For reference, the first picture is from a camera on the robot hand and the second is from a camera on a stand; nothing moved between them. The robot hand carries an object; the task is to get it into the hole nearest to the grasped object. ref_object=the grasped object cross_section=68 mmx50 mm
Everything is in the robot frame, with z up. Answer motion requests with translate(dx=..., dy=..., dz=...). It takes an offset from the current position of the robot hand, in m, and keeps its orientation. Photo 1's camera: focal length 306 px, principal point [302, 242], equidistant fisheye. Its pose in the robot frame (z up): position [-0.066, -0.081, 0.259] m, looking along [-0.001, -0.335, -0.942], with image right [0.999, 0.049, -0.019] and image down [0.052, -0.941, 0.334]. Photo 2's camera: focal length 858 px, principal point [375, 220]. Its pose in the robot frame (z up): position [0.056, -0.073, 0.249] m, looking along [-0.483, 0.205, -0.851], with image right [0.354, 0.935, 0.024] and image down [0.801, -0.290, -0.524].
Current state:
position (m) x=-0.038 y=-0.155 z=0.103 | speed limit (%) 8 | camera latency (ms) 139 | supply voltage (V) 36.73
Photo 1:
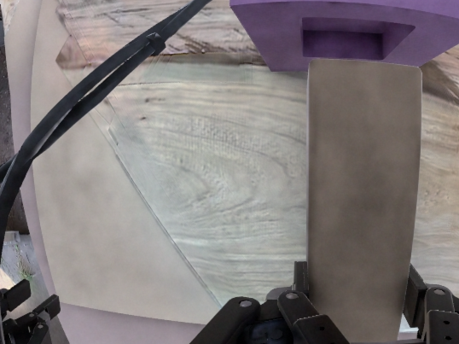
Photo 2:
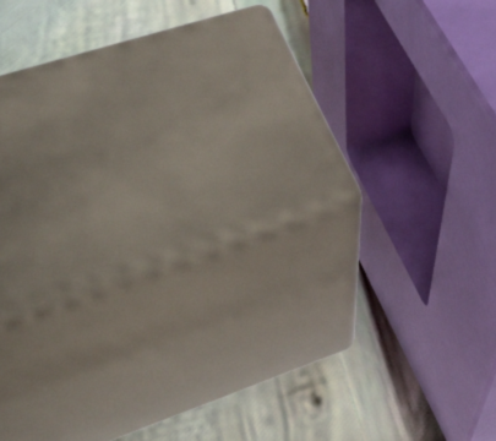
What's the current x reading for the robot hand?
-0.038
